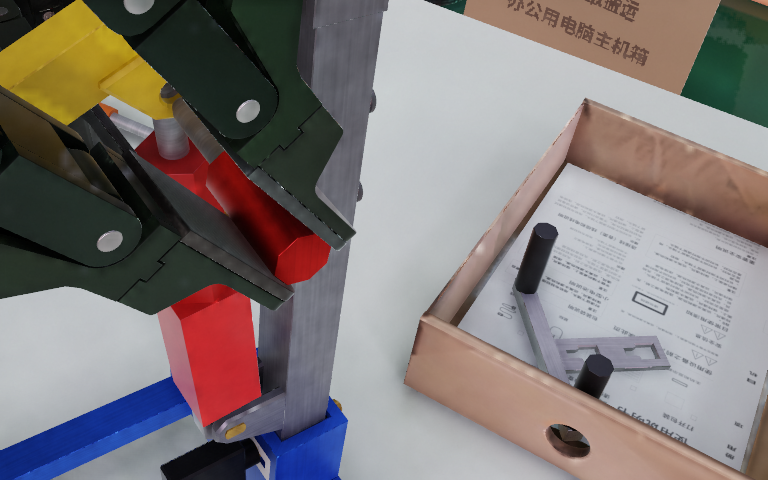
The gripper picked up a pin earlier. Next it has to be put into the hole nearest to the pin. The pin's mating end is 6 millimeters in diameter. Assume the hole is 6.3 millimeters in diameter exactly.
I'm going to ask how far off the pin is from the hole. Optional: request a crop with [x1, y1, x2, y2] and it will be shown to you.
[130, 50, 260, 180]
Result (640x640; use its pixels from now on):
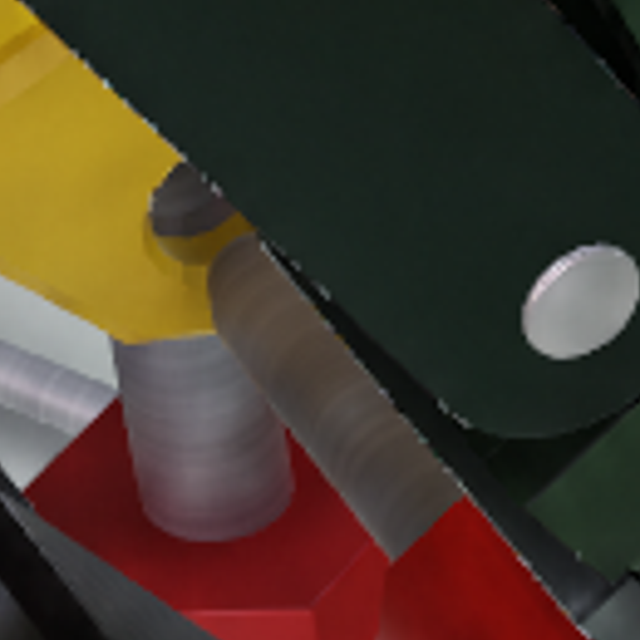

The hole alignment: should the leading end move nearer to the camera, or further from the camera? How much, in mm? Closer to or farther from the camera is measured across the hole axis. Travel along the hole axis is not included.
nearer, 2.0 mm

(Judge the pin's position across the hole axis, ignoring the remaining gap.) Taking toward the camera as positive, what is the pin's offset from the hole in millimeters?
-2.0 mm

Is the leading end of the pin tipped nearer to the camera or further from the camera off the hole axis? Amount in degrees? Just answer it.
further, 4°

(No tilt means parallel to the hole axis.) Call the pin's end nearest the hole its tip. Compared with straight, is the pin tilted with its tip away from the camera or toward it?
It's tilted with its tip away from the camera.

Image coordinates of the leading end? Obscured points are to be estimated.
(251, 273)

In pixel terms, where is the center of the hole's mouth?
(220, 210)

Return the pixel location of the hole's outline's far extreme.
(254, 251)

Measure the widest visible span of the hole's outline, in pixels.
142 px

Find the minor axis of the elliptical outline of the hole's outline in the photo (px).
107 px

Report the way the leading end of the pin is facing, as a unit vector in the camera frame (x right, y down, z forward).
[-0.55, -0.61, 0.57]

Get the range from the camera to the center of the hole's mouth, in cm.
20.4 cm

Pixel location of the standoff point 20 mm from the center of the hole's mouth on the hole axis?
(429, 462)

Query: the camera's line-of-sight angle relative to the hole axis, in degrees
43°

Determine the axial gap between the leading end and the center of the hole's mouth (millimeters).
2.3 mm

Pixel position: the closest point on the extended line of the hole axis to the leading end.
(242, 237)

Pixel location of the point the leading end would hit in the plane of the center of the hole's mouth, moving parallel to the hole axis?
(229, 246)

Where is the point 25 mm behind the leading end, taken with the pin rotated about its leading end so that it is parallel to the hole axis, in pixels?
(517, 596)
